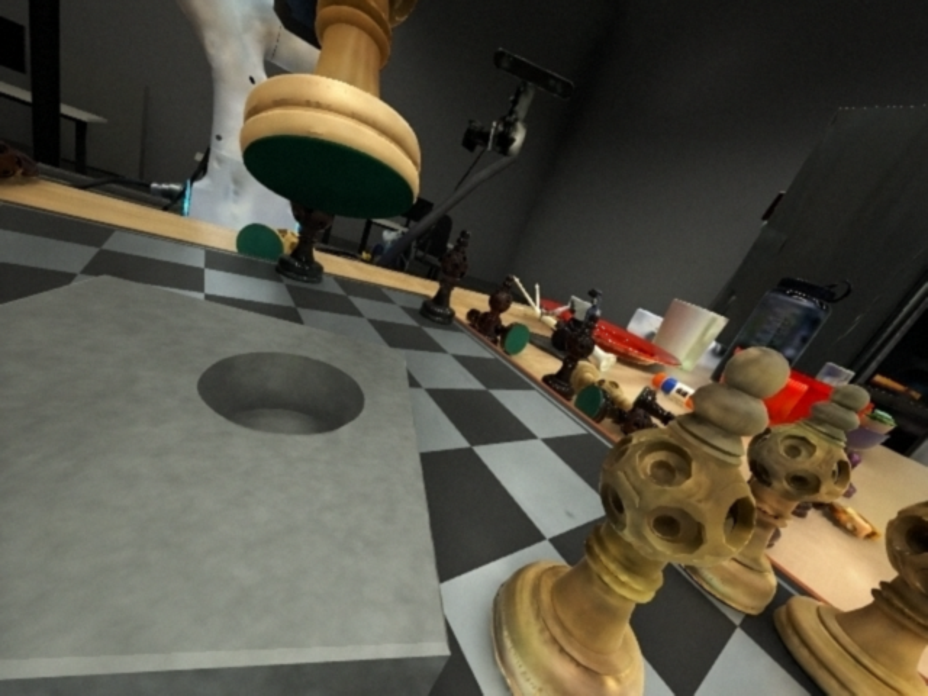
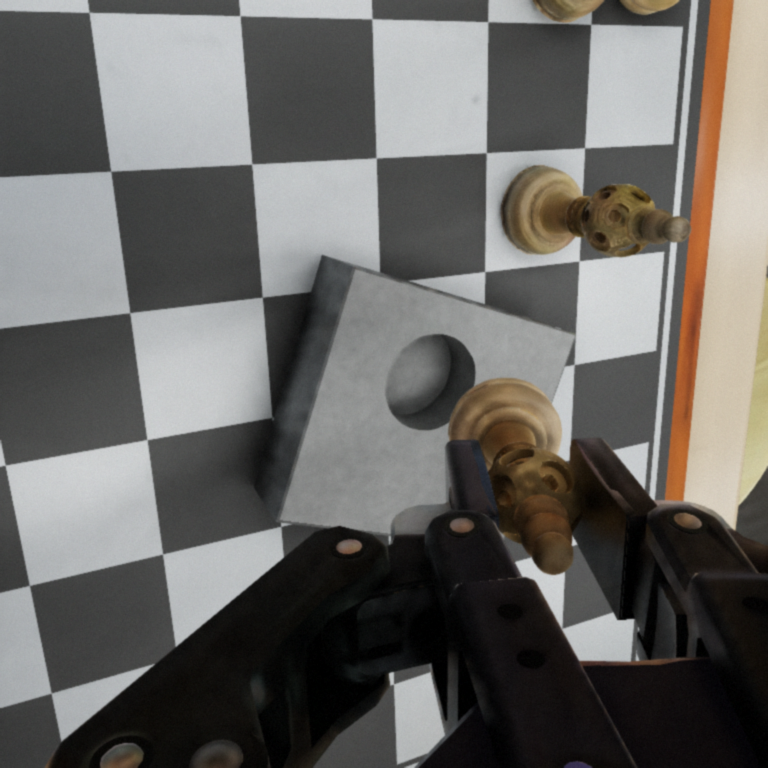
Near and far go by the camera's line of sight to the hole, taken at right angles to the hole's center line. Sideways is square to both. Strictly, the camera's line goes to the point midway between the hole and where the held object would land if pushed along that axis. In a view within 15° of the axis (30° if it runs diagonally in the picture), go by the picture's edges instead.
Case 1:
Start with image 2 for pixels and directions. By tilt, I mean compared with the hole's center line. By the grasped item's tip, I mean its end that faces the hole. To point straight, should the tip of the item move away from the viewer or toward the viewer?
toward
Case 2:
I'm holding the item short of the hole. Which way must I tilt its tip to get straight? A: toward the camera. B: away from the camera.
A
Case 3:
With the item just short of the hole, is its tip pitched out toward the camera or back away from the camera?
Back away from the camera
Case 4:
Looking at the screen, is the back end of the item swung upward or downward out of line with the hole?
downward
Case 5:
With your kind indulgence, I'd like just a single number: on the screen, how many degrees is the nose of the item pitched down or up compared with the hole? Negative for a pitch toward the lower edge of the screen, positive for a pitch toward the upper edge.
+14°
